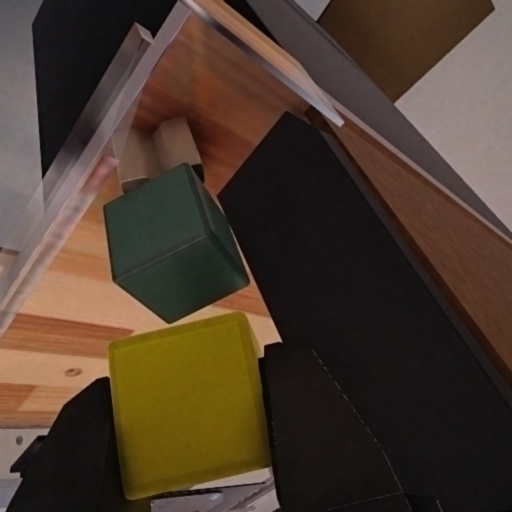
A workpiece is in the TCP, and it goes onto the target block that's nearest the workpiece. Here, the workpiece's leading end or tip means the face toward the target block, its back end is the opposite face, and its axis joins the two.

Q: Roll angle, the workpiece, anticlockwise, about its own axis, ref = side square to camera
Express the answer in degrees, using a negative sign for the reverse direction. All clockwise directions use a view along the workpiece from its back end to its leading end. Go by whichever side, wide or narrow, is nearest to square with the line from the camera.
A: 9
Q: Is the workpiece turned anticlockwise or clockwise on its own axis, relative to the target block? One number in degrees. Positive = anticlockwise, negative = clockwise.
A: -12
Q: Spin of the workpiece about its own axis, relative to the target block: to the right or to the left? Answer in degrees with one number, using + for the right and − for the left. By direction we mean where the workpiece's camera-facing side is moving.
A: 12
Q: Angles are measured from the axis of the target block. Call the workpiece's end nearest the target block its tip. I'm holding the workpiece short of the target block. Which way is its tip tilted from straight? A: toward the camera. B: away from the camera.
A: A
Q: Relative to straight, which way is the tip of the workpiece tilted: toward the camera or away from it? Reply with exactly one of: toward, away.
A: toward
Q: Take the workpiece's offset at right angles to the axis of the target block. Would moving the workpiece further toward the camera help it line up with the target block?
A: Yes
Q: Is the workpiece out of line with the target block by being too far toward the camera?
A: No
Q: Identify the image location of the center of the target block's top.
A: [187, 284]
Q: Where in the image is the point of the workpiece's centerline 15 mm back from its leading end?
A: [212, 405]
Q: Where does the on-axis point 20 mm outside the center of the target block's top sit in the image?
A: [204, 347]
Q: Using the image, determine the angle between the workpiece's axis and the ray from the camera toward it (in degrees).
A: 80°
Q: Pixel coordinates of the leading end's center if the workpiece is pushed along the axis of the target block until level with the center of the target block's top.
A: [188, 293]
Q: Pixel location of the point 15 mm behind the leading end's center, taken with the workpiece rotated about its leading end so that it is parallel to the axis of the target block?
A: [216, 399]
